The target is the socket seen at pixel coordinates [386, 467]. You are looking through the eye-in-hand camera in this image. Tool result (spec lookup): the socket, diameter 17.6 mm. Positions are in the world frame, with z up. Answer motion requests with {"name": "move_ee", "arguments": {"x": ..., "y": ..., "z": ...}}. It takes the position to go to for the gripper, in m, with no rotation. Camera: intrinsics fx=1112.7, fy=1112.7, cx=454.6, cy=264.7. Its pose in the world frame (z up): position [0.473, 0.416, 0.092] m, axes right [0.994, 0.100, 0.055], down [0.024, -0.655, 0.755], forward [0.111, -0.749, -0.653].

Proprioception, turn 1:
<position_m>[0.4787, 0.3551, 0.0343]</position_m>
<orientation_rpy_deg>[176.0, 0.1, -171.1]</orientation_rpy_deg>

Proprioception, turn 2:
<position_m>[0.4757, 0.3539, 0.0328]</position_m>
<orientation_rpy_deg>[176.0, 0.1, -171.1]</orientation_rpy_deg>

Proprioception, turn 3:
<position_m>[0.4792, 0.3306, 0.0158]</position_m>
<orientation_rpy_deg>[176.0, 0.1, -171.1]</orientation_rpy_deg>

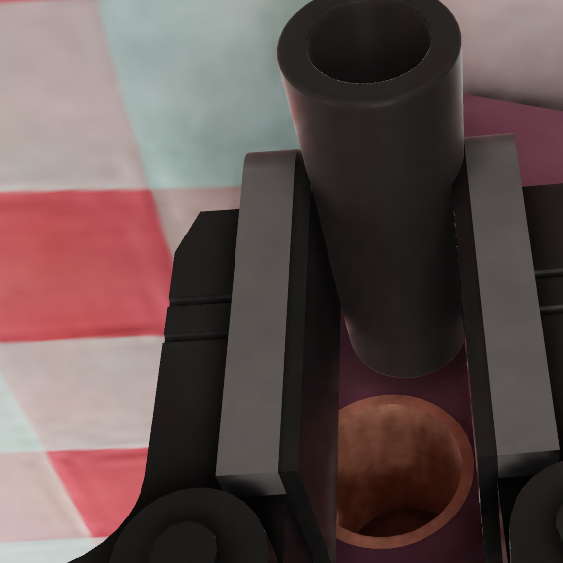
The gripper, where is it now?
[0.4792, 0.3306, 0.0158]
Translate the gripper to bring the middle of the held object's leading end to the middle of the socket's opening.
{"name": "move_ee", "arguments": {"x": 0.4768, "y": 0.3223, "z": 0.0293}}
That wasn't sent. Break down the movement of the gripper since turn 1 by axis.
[0.0005, -0.0245, -0.0185]
